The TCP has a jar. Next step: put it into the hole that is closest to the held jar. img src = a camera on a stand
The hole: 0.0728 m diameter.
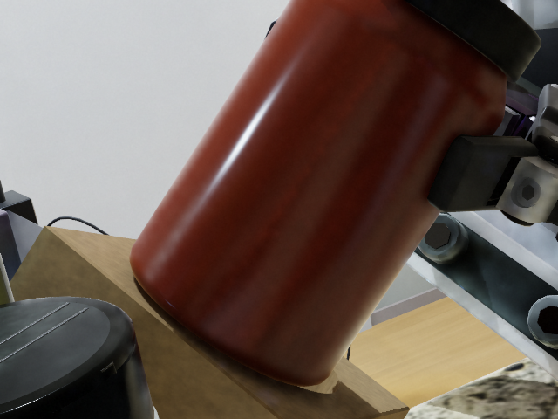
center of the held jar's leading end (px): [223, 321]
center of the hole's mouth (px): [244, 324]
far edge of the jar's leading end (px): [237, 301]
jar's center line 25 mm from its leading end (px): [267, 254]
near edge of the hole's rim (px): [229, 350]
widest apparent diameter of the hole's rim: 227 px
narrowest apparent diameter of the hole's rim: 55 px
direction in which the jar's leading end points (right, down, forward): [-0.55, 0.83, 0.13]
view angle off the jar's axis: 76 degrees
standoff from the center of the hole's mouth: 0.1 cm
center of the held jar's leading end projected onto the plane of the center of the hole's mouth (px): [222, 323]
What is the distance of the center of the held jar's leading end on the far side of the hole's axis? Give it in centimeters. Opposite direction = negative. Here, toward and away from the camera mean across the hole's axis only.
-1.5
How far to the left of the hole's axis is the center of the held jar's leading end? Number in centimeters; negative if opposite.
0.6
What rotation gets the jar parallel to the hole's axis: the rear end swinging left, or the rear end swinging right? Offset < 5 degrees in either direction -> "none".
none
